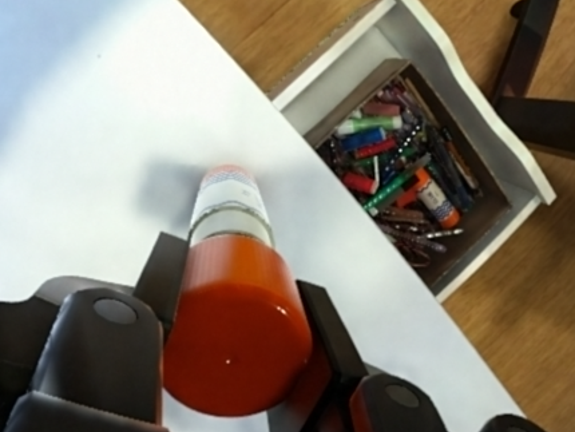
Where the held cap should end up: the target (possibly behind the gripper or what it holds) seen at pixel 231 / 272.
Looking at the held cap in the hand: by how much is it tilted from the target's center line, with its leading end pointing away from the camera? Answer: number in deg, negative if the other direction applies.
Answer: 0
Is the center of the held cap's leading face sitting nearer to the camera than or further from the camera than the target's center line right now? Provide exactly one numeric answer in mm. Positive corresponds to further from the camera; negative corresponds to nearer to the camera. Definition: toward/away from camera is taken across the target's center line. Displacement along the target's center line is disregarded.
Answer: -4
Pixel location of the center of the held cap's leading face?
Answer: [230, 296]
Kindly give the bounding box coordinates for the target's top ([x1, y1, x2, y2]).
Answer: [185, 229, 276, 313]
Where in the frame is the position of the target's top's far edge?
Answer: [232, 313]
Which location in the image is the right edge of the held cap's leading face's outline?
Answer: [295, 293]
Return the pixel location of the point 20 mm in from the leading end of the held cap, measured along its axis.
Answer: [230, 345]
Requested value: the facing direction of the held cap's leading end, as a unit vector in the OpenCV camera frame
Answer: [0.02, -0.13, 0.99]
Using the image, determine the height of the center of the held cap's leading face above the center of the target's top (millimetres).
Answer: 24 mm
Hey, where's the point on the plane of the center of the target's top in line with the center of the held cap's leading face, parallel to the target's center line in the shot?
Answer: [229, 256]
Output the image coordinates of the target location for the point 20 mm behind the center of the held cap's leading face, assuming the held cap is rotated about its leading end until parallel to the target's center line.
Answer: [231, 344]
